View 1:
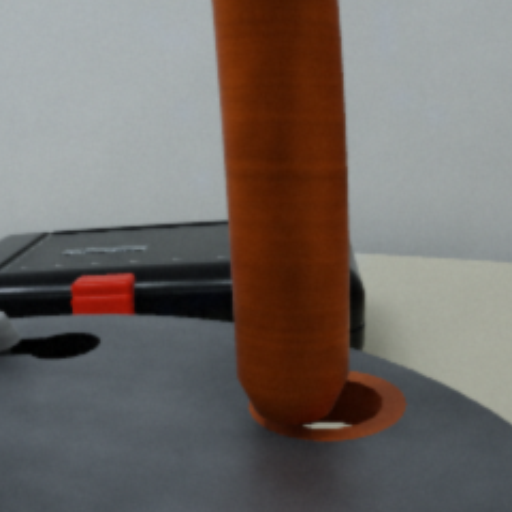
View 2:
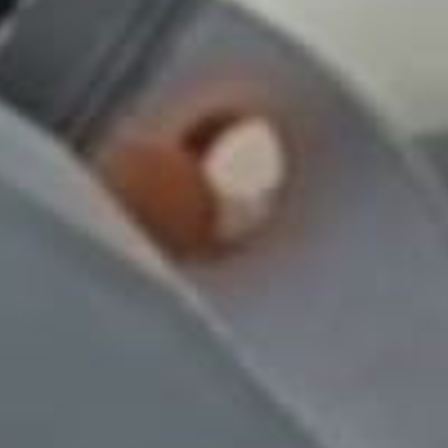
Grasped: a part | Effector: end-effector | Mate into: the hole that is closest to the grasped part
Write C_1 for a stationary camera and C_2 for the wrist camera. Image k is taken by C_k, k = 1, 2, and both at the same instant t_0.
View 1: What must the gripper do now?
Move the part 3.8 mm right and 3.4 mm away from the camera. Then slide it straight in.

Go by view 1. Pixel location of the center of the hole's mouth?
(327, 402)

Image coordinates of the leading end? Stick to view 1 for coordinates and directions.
(293, 405)

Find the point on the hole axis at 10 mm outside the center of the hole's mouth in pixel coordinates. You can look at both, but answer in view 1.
(326, 318)

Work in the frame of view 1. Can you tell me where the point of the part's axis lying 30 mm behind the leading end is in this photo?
(283, 122)

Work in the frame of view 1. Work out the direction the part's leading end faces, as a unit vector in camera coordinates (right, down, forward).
[0.09, 0.94, 0.34]

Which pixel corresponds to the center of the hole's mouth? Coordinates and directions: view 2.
(221, 174)

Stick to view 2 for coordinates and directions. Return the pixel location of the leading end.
(183, 216)

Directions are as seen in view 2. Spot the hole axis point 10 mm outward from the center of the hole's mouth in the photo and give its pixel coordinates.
(161, 155)

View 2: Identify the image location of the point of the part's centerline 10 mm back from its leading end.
(122, 198)

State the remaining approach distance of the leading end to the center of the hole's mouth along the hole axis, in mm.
1.4 mm

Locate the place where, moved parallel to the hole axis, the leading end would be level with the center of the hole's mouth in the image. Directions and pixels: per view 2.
(191, 218)

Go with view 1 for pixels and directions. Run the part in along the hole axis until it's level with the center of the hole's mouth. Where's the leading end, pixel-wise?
(293, 416)
